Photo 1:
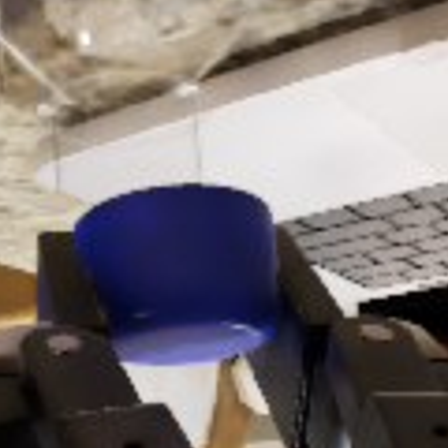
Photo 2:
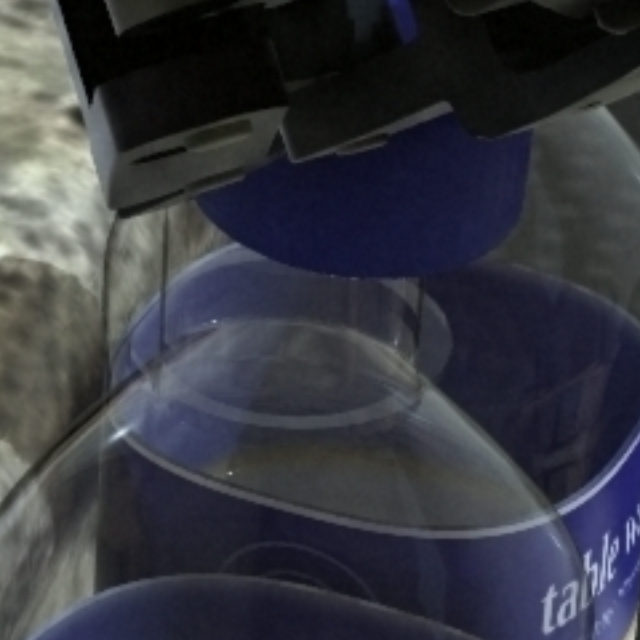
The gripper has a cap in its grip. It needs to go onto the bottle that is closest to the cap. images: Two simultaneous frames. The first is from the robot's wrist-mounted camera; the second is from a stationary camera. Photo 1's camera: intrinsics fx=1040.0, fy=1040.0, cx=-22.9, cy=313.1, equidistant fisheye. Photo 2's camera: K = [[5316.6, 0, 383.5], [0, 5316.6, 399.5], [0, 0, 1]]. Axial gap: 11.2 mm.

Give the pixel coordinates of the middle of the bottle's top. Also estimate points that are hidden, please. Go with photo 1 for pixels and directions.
(129, 187)
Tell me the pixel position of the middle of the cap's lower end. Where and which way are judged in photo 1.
(172, 222)
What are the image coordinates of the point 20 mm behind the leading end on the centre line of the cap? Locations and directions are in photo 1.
(183, 346)
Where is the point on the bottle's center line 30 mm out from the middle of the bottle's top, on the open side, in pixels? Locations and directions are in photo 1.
(138, 358)
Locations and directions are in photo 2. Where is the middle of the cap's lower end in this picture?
(355, 185)
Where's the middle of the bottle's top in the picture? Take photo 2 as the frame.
(297, 208)
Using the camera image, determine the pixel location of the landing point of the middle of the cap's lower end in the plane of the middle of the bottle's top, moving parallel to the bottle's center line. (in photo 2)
(348, 289)
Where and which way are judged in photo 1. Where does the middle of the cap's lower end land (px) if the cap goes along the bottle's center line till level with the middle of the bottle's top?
(167, 156)
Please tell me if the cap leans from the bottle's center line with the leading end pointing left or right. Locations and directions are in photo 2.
Left
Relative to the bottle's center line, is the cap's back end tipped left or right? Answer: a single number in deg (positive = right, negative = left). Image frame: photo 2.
2
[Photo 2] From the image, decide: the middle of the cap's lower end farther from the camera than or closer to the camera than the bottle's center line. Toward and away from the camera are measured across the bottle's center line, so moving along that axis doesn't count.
Closer
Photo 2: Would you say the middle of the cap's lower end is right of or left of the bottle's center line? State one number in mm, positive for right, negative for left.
5.3
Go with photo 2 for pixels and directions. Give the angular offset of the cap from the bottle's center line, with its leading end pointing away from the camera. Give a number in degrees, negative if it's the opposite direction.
4
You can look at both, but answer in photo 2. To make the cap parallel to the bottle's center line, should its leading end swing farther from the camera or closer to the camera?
Closer
